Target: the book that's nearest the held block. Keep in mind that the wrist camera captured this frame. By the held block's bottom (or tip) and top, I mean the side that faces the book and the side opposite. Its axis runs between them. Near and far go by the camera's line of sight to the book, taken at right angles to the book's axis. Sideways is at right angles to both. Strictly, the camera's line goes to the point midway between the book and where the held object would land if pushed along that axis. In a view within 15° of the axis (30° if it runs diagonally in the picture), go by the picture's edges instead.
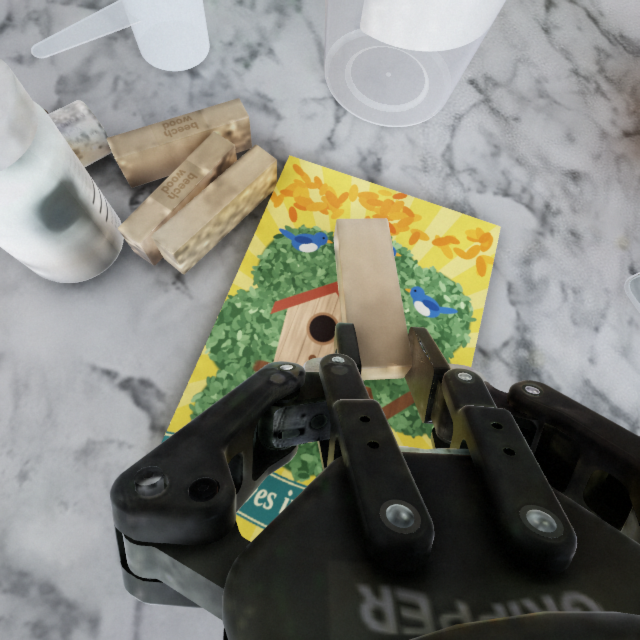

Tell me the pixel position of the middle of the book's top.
(344,343)
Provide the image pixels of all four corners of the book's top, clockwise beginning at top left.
(289,153), (502,226), (421,605), (133,501)
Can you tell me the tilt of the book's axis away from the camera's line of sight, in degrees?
17°
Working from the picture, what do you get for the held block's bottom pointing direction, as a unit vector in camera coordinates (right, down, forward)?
[-0.07, 0.46, 0.89]
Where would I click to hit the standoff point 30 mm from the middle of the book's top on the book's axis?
(354,326)
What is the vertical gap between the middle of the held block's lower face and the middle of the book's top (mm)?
22.5 mm
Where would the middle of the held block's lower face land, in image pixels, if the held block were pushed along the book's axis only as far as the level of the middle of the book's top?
(357,318)
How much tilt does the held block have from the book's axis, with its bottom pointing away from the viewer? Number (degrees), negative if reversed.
-7
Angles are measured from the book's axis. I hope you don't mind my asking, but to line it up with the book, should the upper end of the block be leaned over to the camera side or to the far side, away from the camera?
Camera side
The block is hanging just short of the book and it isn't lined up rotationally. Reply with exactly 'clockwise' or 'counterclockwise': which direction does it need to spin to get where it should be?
clockwise
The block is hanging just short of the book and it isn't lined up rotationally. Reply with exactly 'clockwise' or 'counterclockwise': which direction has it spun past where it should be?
counterclockwise
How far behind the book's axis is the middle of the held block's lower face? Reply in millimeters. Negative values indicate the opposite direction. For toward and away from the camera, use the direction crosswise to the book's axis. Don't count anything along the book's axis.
+15.2
